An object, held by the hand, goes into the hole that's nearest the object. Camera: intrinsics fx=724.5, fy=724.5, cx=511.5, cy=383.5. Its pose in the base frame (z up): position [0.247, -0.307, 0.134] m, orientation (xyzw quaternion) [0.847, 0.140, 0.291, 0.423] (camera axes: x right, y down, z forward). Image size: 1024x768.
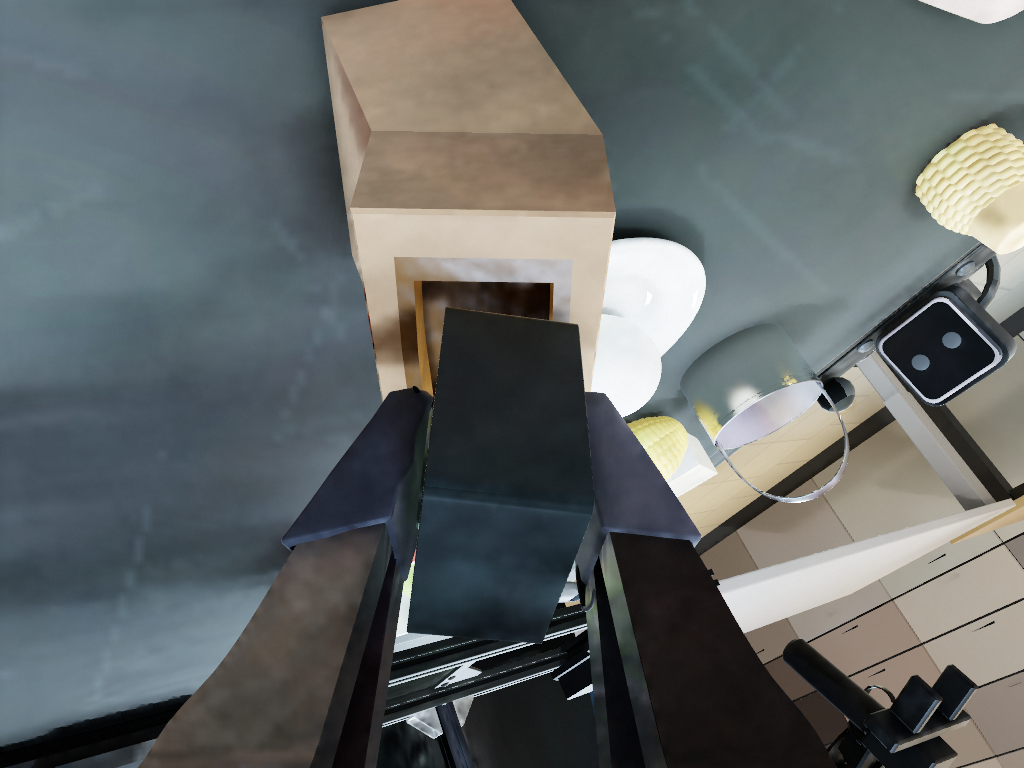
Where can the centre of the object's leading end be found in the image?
(496, 393)

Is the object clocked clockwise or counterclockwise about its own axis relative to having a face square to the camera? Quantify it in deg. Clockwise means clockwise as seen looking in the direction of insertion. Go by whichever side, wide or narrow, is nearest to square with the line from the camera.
Clockwise, 7°

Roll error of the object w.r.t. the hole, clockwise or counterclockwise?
Clockwise

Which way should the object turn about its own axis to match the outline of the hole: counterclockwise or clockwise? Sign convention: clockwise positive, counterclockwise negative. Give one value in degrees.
-8

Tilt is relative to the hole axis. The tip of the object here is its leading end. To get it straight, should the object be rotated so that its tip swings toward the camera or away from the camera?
Toward the camera

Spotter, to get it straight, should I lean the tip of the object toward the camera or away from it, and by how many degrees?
Toward the camera, 3°

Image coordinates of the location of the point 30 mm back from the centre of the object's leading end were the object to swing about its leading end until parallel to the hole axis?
(492, 544)

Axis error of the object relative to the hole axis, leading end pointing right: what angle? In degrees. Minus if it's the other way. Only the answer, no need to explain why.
0

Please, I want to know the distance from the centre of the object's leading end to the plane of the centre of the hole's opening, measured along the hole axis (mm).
5 mm

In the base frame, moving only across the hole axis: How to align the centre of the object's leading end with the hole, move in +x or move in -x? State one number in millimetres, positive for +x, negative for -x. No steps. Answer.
-2

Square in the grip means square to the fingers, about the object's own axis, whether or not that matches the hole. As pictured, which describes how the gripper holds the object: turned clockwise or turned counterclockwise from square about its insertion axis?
It's held turned clockwise from square.

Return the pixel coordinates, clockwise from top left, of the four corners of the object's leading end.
(446, 301), (578, 319), (536, 466), (427, 455)

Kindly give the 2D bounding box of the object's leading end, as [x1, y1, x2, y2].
[427, 301, 578, 466]

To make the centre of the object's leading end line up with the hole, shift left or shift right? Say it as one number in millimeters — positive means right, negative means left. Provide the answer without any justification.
-2

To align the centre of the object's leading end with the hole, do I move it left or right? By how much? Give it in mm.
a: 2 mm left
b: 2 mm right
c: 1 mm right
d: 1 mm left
a

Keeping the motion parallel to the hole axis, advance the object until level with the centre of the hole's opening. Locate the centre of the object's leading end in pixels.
(496, 373)

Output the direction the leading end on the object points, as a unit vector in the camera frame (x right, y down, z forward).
[0.01, -0.69, 0.73]

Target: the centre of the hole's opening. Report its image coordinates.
(485, 366)

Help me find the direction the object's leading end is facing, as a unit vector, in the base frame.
[0.46, -0.04, -0.89]

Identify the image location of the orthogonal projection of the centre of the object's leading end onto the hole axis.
(484, 386)

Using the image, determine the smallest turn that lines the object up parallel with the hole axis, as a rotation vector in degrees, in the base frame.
[2, 2, 1]

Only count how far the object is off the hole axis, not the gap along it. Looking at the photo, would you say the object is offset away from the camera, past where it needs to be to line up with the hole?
Yes

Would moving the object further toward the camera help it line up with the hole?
Yes
